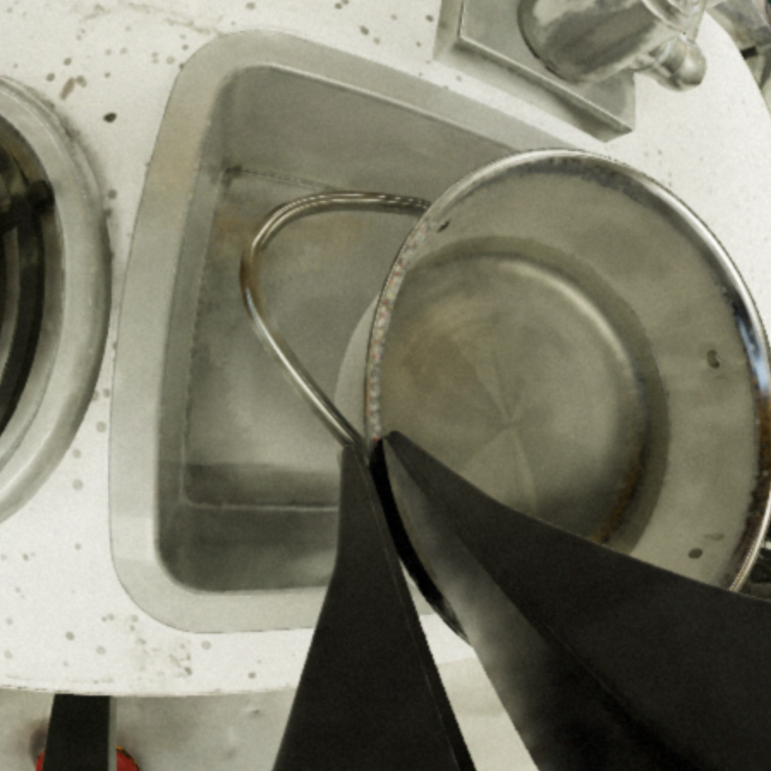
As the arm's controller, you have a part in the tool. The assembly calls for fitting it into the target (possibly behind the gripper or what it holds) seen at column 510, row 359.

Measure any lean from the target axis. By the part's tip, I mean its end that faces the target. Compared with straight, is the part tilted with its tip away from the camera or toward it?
It's tilted with its tip away from the camera.
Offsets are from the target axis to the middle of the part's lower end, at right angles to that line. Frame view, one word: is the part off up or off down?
down
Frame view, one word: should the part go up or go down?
up
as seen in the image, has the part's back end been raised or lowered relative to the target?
it's been raised.
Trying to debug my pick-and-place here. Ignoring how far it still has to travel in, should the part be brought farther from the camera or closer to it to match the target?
Farther
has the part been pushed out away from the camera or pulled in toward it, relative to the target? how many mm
pulled in toward the camera, 7 mm
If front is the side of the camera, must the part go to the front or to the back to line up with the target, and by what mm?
To the back, 7 mm.
